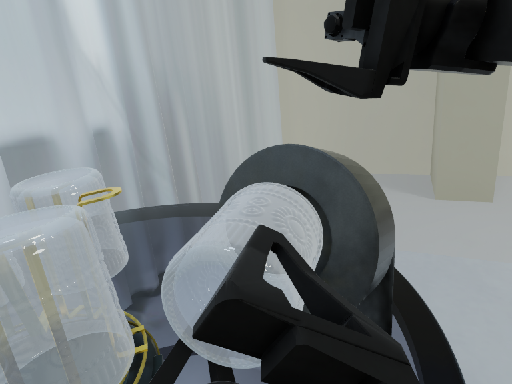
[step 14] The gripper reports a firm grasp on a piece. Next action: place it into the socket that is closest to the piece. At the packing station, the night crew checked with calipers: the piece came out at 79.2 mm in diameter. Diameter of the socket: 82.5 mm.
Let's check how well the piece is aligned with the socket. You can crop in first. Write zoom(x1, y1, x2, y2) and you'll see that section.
zoom(160, 100, 350, 290)
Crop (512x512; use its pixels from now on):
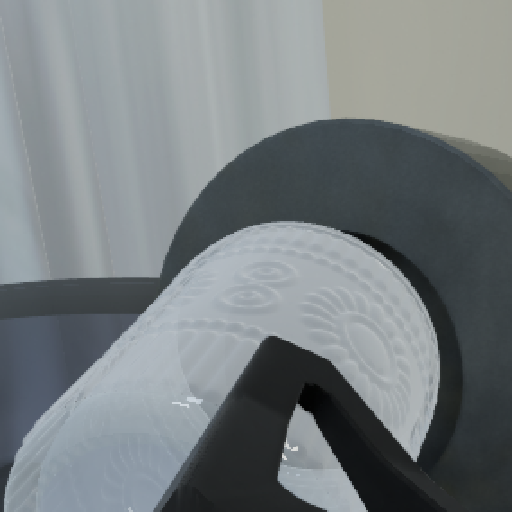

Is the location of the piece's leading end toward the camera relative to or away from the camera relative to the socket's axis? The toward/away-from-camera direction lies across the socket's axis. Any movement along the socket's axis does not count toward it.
toward

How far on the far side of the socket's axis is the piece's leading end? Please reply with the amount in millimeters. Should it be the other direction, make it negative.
-2

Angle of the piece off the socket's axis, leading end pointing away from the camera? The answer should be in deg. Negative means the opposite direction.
12

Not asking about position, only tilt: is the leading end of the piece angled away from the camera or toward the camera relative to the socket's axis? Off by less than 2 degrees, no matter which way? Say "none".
away

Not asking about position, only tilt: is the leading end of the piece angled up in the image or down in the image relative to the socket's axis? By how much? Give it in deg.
up, 21 degrees
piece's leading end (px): (298, 353)
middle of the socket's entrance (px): (332, 366)
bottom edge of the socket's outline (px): (366, 504)
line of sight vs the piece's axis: 29 degrees
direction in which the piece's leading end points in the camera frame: [0.29, -0.30, 0.91]
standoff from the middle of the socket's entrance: 20 mm
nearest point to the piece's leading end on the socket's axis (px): (296, 375)
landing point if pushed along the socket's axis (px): (333, 346)
